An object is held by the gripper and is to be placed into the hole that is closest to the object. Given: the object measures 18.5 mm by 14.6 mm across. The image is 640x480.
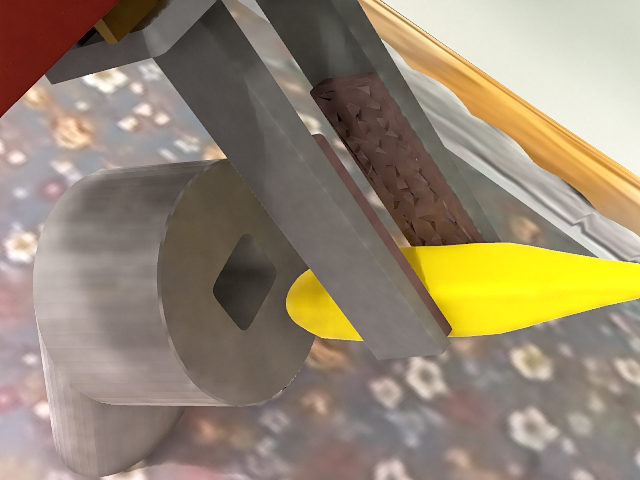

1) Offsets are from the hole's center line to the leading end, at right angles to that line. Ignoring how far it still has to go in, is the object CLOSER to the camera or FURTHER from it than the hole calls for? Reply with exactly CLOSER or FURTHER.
FURTHER

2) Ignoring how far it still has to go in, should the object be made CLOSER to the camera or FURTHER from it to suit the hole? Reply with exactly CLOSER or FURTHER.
CLOSER

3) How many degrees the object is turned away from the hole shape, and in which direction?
6° clockwise

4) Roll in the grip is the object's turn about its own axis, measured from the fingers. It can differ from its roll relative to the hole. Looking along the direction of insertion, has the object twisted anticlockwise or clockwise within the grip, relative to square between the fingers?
anticlockwise

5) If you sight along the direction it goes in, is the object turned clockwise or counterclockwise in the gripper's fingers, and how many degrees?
Counterclockwise, 3 degrees

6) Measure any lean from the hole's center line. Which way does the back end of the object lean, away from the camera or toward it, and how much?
Toward the camera, 5 degrees.

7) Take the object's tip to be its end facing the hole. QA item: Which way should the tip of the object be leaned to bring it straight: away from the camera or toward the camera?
The tip should be leaned 5° toward the camera.

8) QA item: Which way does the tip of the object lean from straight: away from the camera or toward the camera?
The tip leans 5° away from the camera.

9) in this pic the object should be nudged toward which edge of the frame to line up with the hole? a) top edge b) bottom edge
a

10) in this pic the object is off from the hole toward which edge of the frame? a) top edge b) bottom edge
b

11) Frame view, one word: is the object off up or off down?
down
